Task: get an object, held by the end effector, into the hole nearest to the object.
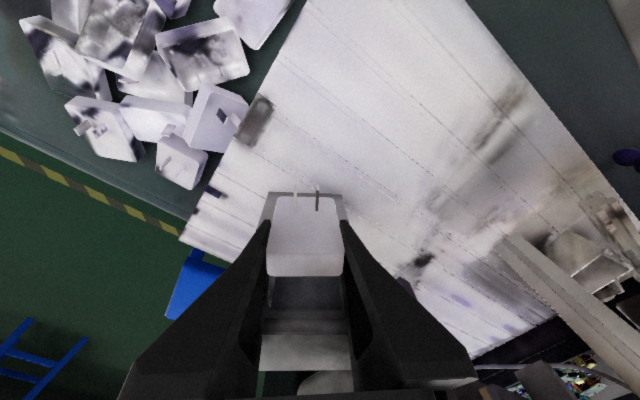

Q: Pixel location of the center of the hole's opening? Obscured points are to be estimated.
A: (308, 267)

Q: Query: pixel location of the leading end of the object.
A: (305, 240)

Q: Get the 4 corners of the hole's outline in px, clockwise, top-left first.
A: (279, 236), (336, 238), (347, 310), (266, 309)

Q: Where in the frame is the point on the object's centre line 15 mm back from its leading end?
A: (305, 219)

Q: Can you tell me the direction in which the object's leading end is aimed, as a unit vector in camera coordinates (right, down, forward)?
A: [-0.06, 0.86, 0.51]

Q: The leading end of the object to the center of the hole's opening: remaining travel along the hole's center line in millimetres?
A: 19.6 mm

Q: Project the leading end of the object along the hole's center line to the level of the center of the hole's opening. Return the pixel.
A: (304, 264)

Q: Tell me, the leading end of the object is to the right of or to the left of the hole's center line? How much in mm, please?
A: 2.5 mm left

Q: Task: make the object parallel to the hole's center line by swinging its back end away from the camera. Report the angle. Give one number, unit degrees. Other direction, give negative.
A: 0.3

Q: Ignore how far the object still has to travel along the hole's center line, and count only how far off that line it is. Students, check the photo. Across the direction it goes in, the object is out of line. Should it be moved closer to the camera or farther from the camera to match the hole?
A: Closer

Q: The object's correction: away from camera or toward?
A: Toward the camera.

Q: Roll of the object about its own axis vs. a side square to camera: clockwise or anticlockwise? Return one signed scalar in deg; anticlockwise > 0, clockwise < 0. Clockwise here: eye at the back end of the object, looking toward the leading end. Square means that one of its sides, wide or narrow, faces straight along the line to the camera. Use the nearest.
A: 1.1

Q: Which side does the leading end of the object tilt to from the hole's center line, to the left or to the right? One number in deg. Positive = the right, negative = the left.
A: 0.6
